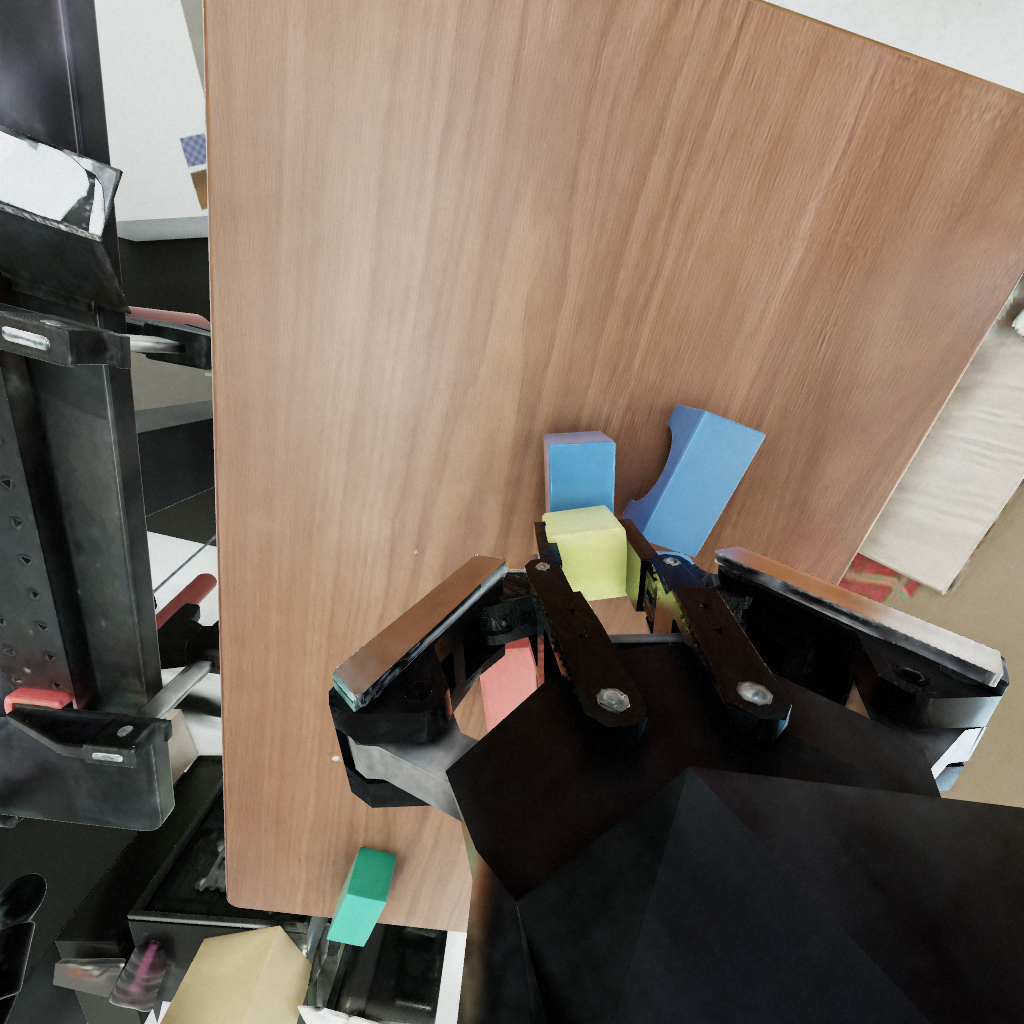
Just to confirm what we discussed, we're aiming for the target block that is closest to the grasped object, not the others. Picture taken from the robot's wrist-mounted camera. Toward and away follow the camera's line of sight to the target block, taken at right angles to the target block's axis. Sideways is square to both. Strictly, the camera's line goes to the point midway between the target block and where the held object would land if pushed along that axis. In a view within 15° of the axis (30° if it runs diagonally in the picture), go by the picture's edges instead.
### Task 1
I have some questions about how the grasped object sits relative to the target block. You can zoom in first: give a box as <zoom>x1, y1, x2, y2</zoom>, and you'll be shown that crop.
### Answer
<zoom>460, 370, 740, 650</zoom>
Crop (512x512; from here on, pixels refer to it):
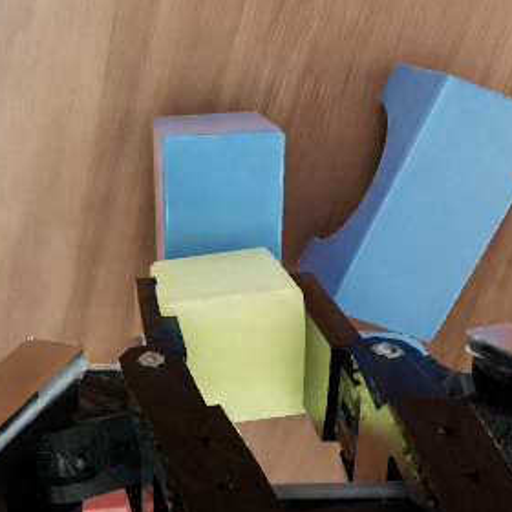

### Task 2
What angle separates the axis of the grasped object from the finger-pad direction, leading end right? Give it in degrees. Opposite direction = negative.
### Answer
0.0

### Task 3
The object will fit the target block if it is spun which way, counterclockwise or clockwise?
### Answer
clockwise

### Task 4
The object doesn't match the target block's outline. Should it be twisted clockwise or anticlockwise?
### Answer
clockwise

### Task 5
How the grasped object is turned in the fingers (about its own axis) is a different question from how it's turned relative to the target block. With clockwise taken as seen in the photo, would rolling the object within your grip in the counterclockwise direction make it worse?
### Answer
Yes

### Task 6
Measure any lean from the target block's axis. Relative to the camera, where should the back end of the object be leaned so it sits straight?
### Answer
Away from the camera

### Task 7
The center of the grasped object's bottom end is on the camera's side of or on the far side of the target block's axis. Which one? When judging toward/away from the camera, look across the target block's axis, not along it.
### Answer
far side

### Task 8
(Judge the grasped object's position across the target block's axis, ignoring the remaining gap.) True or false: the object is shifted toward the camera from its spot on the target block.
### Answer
False
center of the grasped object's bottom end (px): (214, 308)
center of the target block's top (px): (223, 257)
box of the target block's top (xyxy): [161, 129, 286, 371]
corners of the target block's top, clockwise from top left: (161, 136), (286, 129), (278, 364), (167, 371)
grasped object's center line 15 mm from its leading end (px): (226, 332)
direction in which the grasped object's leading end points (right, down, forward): [-0.01, -0.30, 0.95]
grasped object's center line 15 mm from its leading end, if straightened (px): (225, 335)
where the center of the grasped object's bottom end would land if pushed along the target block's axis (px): (214, 306)
